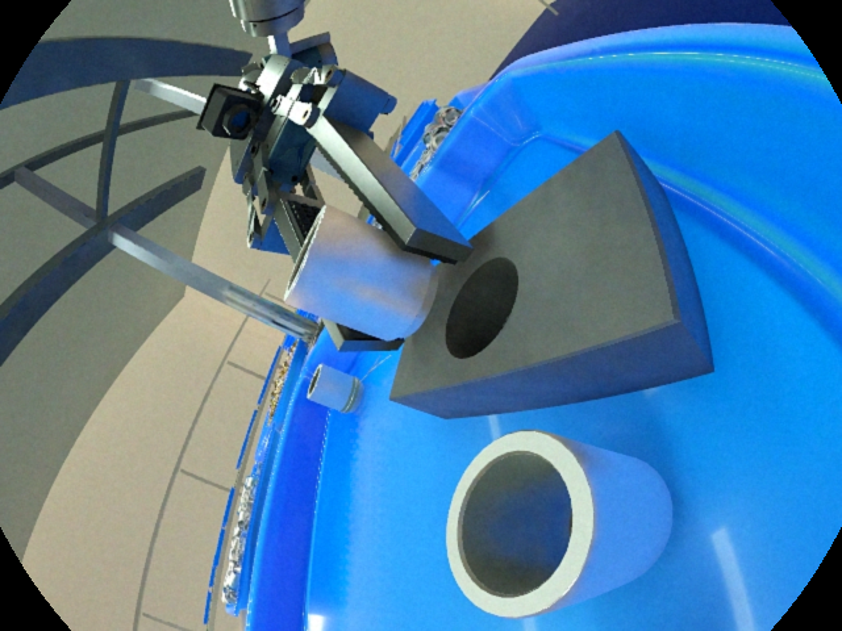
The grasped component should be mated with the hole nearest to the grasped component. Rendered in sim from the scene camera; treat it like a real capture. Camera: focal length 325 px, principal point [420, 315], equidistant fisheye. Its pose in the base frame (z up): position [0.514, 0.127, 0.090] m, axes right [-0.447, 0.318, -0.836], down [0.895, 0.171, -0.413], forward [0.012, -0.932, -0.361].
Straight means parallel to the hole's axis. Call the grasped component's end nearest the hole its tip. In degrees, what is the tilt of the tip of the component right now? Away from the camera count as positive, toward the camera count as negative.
+6°
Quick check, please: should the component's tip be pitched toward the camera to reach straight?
Yes
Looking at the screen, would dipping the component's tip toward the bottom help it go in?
Yes
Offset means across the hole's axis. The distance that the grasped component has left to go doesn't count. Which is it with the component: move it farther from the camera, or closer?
Move it closer to the camera, 10.6 mm.
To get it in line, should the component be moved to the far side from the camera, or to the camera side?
To the camera side, 10.6 mm.
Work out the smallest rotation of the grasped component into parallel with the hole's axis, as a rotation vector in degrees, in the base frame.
[6, -3, 0]
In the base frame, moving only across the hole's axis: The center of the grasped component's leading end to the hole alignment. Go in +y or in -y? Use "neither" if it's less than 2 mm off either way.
+y
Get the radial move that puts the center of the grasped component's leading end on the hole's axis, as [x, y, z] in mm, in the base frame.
[-5.5, 11.0, 0.0]
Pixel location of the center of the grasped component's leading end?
[414, 300]
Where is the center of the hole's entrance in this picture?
[478, 306]
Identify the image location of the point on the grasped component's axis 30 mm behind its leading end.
[307, 254]
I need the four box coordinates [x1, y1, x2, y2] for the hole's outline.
[445, 257, 518, 358]
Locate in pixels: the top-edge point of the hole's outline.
[503, 257]
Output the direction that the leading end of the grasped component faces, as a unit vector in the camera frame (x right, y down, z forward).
[0.82, 0.34, 0.46]
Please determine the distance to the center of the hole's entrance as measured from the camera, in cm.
8.0 cm
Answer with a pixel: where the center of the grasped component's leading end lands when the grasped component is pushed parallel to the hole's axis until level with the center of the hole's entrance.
[450, 318]
